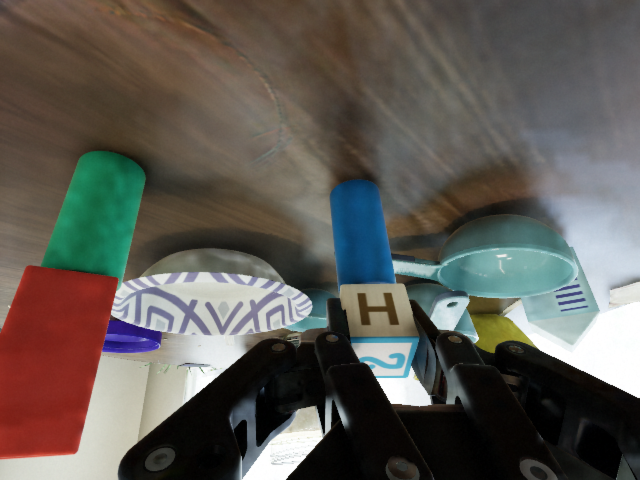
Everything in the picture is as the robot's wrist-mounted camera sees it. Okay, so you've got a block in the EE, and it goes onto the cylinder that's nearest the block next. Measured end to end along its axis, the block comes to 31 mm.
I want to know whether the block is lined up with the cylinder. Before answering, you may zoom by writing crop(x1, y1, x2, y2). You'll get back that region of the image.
crop(290, 230, 450, 390)
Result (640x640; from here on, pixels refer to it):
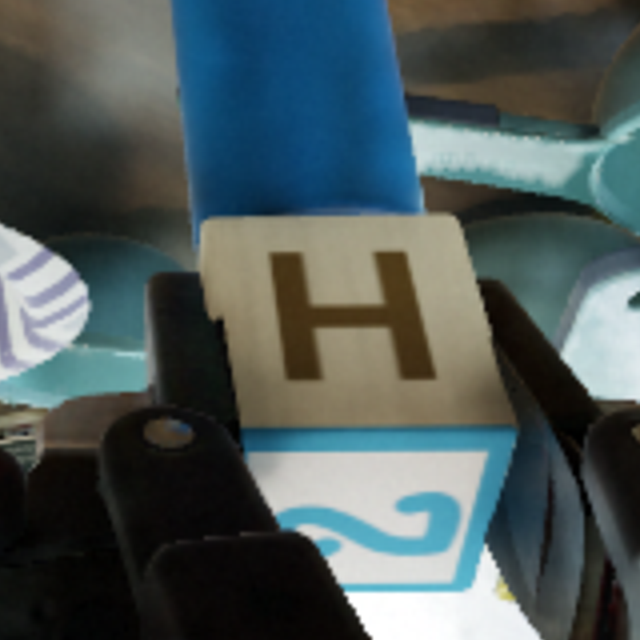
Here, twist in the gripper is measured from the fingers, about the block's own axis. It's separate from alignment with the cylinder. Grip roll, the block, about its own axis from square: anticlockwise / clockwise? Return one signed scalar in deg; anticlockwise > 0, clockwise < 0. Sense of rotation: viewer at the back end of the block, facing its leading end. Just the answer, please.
2
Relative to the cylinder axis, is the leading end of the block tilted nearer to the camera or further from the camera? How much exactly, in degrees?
Further, 23 deg
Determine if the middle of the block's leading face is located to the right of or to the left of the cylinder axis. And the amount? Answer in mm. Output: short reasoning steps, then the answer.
Leading end at [317, 296], cylinder at [311, 248]
Gap along the axis ≈ 6.2 mm
Pushed straight on, it lands at [310, 247]
Its miss has a component of 0.4 px to the left
Scale that way ≈ 8.06 px/mm
Offset = 0.4 / 8.06 = 0.0 mm
So: 0.0 mm
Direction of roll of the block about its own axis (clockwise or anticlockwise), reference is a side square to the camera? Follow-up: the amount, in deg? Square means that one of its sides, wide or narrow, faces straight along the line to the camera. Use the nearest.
Clockwise, 11 deg
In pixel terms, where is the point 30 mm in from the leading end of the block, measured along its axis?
[354, 512]
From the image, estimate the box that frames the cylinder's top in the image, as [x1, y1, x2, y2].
[196, 204, 428, 286]
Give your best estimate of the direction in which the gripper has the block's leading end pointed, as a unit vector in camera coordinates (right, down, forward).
[-0.02, -0.62, 0.79]
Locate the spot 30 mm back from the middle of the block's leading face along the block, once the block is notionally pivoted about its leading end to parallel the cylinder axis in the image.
[353, 553]
